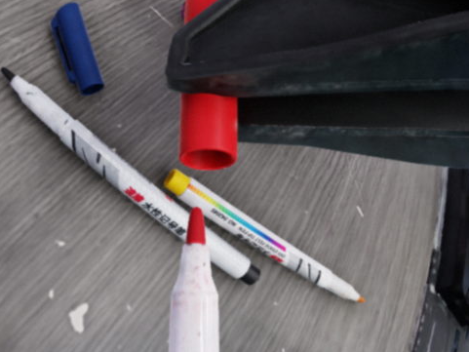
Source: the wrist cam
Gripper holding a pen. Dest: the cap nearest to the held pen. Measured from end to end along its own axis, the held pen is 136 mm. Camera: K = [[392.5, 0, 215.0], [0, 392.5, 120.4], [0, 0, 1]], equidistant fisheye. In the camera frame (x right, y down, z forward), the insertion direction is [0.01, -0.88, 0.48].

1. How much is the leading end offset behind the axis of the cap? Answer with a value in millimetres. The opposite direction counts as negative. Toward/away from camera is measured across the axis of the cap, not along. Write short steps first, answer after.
Leading end at (196,207), cap at (207,160)
Gap along the axis ≈ 8.4 mm
Pushed straight in, it lands at (197,164)
Its miss has a component of 4.4 px away from the viewer
Scale that way ≈ 2.03 px/mm
Offset = 4.4 / 2.03 = 2.2 mm
Answer: 2.2
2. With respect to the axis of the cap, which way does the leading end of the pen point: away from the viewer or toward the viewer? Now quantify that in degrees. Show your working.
If it were straight, the pen would be seen about 74° from end-on
It's seen about 74° from end-on
Its tail end leans 74 - 74 = 0°
Answer: 0°
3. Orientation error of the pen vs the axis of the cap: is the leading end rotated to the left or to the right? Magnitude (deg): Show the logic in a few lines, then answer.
Leading end at (196,207)
20 mm back along its center line: (194,318)
If it were straight, that would be at (194,318)
The difference has a component of 0.0 px to the right
At about 5.96 px/mm, that's 0.0 / 5.96 = 0.0 mm
Its tail end leans asin(0.0 / 20) = 0° that way
Answer: 0°
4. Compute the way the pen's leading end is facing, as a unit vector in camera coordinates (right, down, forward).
[0.01, -0.88, 0.48]
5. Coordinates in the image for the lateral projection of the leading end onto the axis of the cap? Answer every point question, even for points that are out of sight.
(207,204)
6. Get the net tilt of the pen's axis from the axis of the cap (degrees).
0°
